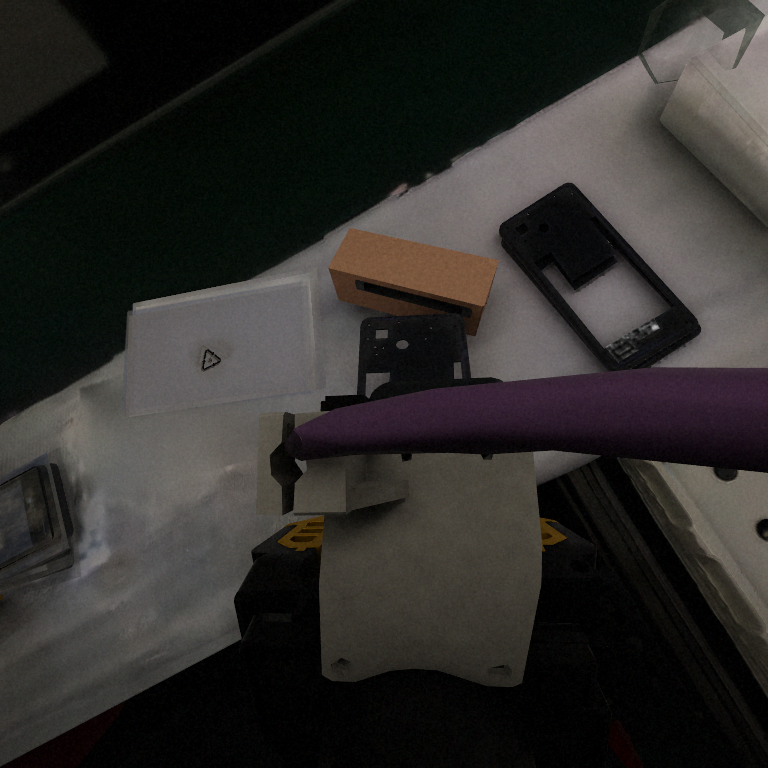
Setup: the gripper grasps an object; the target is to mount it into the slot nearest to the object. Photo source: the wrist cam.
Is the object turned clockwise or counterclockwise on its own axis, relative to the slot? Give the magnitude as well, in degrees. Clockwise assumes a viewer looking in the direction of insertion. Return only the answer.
counterclockwise, 1°
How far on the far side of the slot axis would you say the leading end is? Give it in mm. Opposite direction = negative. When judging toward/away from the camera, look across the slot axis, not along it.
-1
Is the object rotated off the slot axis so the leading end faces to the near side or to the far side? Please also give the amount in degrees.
far side, 9°
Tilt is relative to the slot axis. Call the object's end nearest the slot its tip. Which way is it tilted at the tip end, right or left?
left
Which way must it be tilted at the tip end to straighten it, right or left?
right
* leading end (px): x=411, y=317
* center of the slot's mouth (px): x=411, y=298
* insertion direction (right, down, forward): [0.36, -0.86, 0.36]
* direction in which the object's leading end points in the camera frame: [0.01, -0.89, 0.46]
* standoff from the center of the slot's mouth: 16 mm
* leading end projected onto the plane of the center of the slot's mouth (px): x=418, y=300
